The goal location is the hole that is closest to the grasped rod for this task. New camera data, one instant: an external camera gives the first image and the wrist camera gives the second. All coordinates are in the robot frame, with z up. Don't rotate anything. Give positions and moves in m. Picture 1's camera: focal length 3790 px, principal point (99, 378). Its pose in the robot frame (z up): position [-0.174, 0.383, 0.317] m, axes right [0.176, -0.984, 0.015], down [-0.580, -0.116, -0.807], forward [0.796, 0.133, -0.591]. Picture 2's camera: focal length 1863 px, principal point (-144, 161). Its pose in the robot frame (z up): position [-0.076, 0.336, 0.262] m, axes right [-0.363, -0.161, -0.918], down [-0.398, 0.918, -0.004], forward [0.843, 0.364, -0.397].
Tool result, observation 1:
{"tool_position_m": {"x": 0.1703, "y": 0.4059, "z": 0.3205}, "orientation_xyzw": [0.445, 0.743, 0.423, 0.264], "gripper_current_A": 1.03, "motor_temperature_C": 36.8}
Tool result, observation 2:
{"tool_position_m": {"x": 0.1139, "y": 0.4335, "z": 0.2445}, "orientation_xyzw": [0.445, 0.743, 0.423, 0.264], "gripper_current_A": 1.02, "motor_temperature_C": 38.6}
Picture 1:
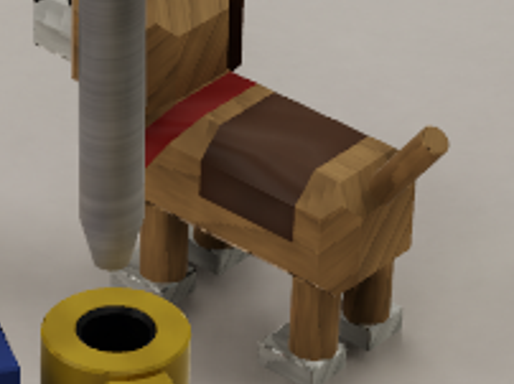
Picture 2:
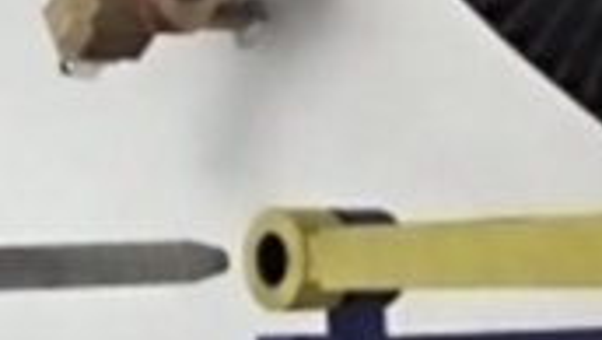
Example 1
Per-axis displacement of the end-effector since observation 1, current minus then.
{"x": -0.0564, "y": 0.0276, "z": -0.0760}
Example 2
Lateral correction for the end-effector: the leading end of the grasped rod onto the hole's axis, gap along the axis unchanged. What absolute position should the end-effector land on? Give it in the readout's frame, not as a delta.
{"x": 0.1124, "y": 0.4327, "z": 0.2445}
